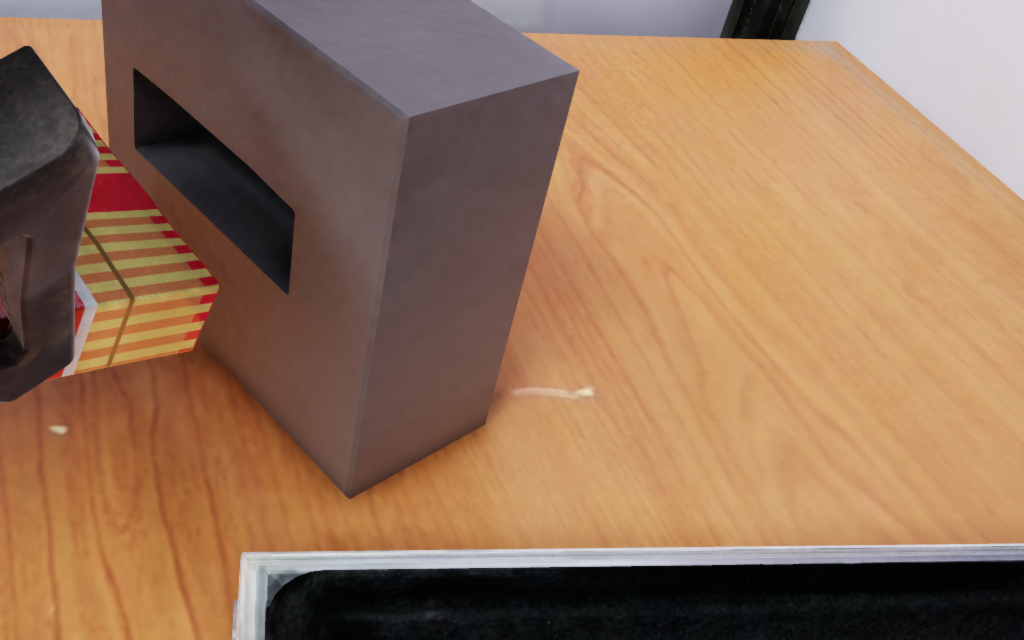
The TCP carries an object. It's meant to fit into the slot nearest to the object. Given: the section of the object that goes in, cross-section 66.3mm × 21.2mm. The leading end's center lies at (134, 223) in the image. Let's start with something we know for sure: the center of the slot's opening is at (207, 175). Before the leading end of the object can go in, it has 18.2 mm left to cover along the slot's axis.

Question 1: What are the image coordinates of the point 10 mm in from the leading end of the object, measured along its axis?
(95, 227)
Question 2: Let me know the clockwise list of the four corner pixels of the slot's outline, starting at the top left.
(132, 62), (295, 207), (288, 296), (135, 148)
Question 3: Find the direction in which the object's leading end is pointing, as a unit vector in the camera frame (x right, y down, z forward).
[0.61, -0.15, 0.78]
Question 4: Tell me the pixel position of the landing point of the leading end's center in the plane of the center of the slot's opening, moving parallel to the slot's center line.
(203, 203)
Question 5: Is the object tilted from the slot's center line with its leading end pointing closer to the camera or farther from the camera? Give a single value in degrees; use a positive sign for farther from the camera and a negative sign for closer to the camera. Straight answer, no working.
10.8
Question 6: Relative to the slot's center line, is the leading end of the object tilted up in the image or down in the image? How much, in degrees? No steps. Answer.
10.1° down
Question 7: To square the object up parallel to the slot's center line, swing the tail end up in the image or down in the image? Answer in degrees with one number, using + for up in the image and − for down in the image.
-10.1
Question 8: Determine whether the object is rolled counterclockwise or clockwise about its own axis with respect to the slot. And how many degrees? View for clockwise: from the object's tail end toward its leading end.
8.8° clockwise
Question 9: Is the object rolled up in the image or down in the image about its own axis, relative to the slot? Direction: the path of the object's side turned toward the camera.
Down
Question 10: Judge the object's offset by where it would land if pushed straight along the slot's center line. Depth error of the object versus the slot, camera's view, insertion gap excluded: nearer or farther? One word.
farther
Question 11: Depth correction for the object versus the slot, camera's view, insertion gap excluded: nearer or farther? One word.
nearer
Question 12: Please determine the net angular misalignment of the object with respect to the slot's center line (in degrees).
14.8
